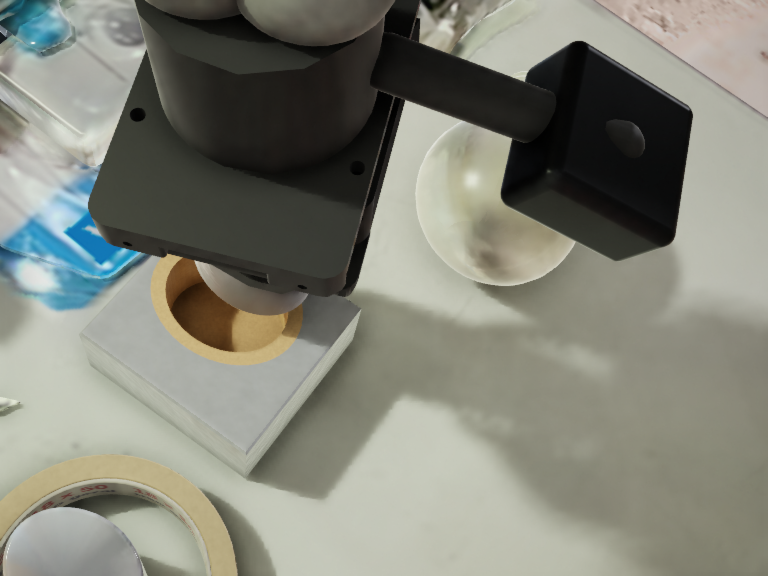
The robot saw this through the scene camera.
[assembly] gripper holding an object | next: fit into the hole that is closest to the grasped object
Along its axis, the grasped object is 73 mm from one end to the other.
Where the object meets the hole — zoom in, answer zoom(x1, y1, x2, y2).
zoom(120, 90, 450, 420)
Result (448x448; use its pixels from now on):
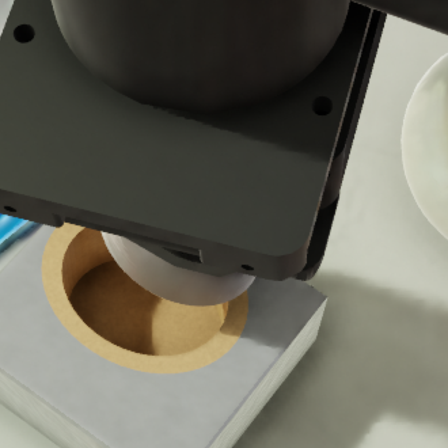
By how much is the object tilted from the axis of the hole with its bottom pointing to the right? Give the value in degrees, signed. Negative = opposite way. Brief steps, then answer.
Bottom at x=180, y=232
10 mm back along its center line: x=186, y=222
If it were straight, that would be at x=181, y=216
The difference has a component of 4.5 px to the right
At about 3.61 px/mm, that's 4.5 / 3.61 = 1.2 mm
Its back end leans asin(1.2 / 10) = 7° that way, so its bottom points to the left
So: -7
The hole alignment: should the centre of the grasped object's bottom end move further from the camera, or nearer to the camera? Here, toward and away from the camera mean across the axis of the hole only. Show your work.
Bottom at x=180, y=232, hole at x=145, y=284
Gap along the axis ≈ 15.4 mm
Pushed straight in, it lands at x=179, y=255
Its miss has a component of 29.1 px further from the camera
Scale that way ≈ 3.09 px/mm
Offset = 29.1 / 3.09 = 9.4 mm
So: Nearer
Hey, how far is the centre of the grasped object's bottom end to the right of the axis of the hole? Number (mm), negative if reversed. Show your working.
Bottom at x=180, y=232, hole at x=145, y=284
Gap along the axis ≈ 15.4 mm
Pushed straight in, it lands at x=179, y=255
Its miss has a component of 34.0 px to the right
Scale that way ≈ 3.43 px/mm
Offset = 34.0 / 3.43 = 9.9 mm
So: 9.9
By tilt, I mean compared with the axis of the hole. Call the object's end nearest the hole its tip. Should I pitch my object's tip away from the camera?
No.
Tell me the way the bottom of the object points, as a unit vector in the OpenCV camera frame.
[-0.26, 0.27, 0.93]
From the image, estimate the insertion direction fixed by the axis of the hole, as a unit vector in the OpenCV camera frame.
[-0.13, 0.42, 0.90]
